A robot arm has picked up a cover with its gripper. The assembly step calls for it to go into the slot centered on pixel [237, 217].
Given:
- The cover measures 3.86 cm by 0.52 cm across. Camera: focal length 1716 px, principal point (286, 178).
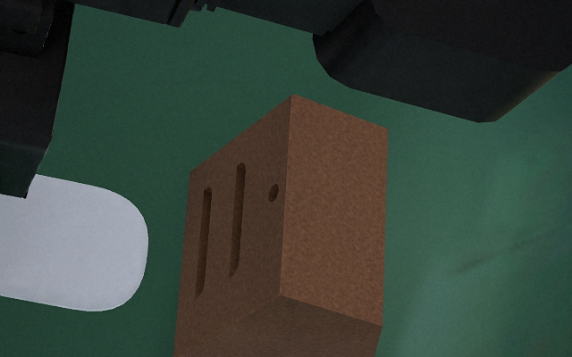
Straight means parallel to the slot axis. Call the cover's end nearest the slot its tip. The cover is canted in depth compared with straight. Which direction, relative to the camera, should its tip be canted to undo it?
Away from the camera

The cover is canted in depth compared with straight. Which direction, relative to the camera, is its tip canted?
Toward the camera

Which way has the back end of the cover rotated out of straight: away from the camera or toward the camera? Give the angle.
Away from the camera, 13.7°

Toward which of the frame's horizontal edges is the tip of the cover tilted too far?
Toward the top edge

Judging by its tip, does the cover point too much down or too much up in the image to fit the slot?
up

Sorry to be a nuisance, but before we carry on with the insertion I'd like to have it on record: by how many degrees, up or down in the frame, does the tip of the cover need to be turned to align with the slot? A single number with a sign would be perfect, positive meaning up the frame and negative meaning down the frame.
-6.0°

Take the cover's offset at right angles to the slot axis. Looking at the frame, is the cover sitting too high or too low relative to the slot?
Too low

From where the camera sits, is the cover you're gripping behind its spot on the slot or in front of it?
In front

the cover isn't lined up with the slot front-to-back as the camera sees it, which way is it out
forward, toward the camera

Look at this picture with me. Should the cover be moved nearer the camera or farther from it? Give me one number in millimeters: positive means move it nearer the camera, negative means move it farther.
-13.4 mm
